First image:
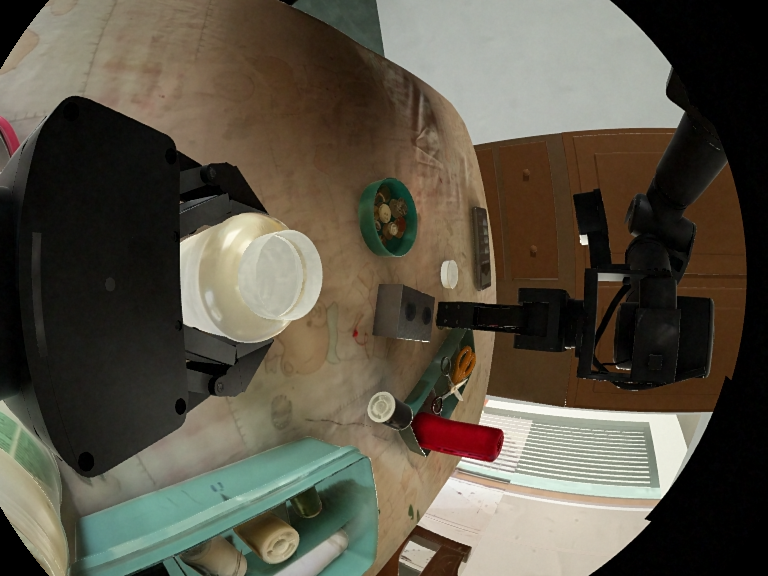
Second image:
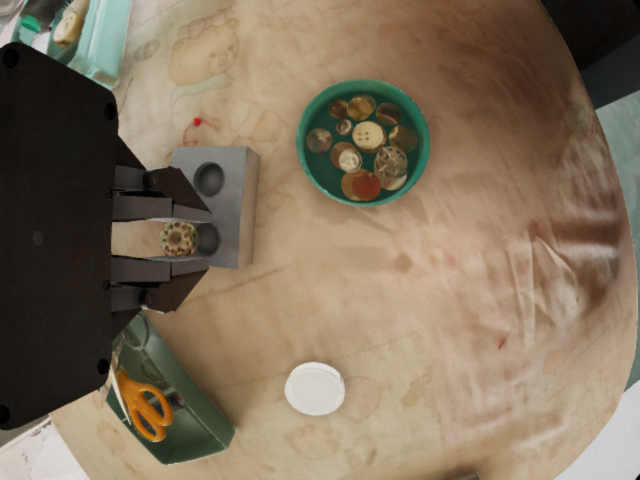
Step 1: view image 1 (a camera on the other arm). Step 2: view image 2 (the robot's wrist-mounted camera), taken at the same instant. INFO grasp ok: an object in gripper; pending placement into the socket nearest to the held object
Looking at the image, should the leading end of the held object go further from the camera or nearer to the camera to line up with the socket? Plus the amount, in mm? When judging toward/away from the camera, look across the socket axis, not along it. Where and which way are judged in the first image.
Further, 0.5 mm
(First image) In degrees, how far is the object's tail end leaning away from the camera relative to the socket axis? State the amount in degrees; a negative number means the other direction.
-3
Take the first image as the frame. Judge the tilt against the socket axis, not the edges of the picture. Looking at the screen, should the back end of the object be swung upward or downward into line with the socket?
downward
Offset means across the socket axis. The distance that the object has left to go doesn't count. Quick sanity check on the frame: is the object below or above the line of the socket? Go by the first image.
Below
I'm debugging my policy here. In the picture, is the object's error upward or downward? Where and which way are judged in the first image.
Downward
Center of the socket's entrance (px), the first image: (426, 315)
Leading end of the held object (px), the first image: (439, 321)
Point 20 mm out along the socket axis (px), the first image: (442, 316)
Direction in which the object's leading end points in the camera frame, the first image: [-0.78, 0.15, 0.61]
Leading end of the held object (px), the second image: (183, 239)
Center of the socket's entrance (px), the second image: (204, 239)
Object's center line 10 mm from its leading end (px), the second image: (176, 239)
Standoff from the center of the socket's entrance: 17.2 mm
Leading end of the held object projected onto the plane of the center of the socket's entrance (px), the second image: (196, 238)
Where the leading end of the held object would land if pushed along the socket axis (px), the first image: (426, 320)
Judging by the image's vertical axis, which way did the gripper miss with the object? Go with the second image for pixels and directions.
Up
